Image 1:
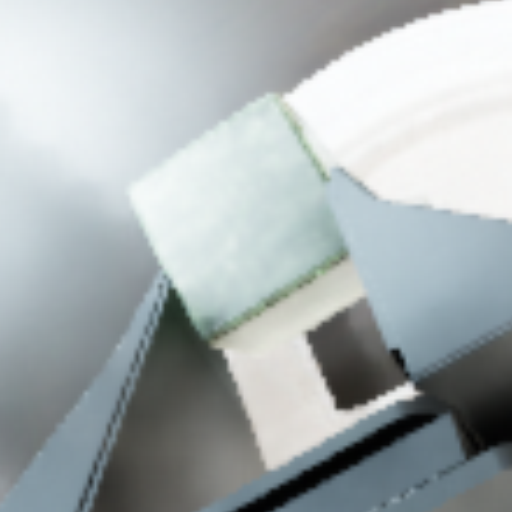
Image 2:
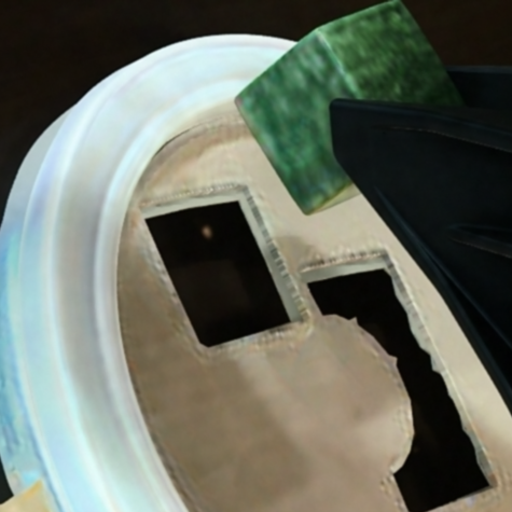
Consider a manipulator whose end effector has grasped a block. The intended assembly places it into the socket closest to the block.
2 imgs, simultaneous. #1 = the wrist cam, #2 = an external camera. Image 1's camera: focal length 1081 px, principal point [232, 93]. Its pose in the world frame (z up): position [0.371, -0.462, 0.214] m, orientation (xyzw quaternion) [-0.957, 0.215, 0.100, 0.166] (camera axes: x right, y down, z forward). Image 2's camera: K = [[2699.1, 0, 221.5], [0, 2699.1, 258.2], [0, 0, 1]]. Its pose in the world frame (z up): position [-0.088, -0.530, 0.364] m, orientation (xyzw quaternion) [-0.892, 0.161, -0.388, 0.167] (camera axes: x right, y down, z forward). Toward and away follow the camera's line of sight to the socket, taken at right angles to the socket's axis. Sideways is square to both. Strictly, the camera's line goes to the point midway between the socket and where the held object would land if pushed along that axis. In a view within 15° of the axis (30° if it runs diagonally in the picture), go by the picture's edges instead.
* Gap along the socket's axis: 41 mm
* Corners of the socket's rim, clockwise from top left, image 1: [271, 265], [424, 190], [501, 342], [338, 417]
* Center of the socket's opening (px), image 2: [224, 263]
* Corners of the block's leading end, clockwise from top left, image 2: [227, 99], [314, 66], [387, 183], [302, 221]

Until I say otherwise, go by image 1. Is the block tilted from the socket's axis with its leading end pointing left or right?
Right

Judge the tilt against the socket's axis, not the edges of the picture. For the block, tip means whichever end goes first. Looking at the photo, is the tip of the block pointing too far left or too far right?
It's pointing too far right.
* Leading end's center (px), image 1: [291, 245]
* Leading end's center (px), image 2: [308, 142]
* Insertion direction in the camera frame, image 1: [0.26, 0.27, 0.93]
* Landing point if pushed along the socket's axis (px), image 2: [183, 227]
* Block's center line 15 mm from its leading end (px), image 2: [353, 106]

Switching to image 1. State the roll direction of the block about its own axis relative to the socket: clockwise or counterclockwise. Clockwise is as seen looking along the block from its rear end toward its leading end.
Counterclockwise

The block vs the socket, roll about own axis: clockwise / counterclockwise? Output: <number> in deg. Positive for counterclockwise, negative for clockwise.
6
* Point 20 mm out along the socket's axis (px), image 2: [283, 223]

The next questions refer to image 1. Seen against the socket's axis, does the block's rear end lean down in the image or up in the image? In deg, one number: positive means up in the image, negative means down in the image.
1

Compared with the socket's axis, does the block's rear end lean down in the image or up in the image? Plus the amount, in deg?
1 deg up
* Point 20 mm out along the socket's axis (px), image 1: [368, 292]

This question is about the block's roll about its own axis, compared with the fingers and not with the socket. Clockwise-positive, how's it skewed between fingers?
-2°

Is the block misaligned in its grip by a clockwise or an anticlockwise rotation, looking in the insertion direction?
Anticlockwise
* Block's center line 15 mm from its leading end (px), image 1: [266, 230]

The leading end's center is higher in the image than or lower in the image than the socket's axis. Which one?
Higher
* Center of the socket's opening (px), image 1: [382, 302]
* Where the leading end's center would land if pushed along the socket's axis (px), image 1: [332, 273]
